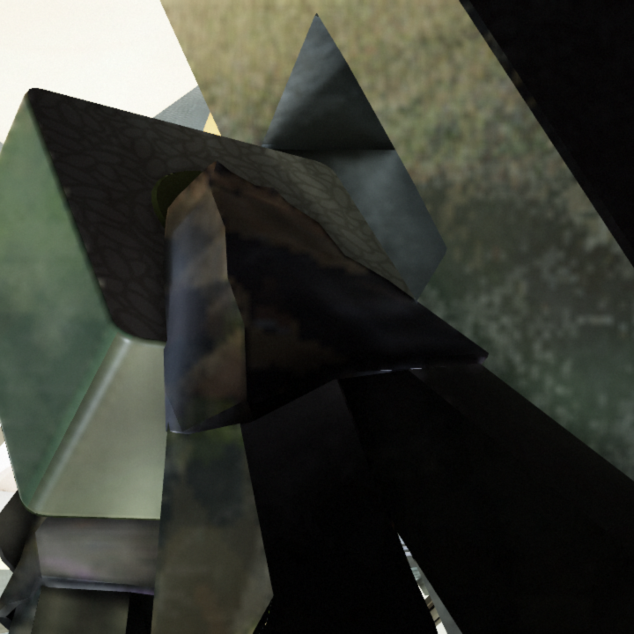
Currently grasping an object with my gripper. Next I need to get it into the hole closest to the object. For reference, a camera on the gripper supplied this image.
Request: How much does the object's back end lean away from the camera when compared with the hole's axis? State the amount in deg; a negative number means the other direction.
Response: -6

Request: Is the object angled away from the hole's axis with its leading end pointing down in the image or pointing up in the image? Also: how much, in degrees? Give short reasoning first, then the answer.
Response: Leading end at [347, 335]
30 mm back along its center line: [96, 297]
If it were straight, that would be at [82, 360]
The difference has a component of 63.1 px up in the image
At about 10.33 px/mm, that's 63.1 / 10.33 = 6.1 mm
Its back end leans asin(6.1 / 30) = 12° that way, so its leading end points down in the image
=> down, 12°

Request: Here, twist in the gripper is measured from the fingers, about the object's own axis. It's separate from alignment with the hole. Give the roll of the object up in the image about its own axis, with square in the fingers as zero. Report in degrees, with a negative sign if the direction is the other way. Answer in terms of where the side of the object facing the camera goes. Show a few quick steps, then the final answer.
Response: Across its leading end, its midline runs from [305, 403] to [393, 263]
Square in the fingers, that would run from [300, 391] to [399, 274]
So it's rolled about 10° up in the image
=> 10

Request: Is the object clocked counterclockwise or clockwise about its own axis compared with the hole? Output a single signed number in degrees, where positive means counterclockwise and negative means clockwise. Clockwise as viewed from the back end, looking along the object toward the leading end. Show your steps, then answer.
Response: Across its leading end, its midline runs from [305, 403] to [393, 263]
Matched to the hole, that would run from [300, 392] to [399, 274]
So it's rolled about 9° counterclockwise
=> 9

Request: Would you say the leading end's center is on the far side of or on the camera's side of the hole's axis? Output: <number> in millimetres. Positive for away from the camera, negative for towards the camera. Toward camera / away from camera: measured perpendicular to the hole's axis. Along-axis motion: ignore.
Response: -8.7
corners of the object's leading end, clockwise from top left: [330, 164], [469, 382], [366, 527], [253, 299]
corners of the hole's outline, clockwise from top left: [317, 9], [449, 246], [368, 381], [259, 150]
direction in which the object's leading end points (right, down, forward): [0.77, 0.13, 0.63]
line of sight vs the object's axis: 54°
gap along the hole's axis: 5.4 mm
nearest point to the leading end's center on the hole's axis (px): [302, 193]
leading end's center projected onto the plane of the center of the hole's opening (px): [388, 332]
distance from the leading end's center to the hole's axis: 18.7 mm
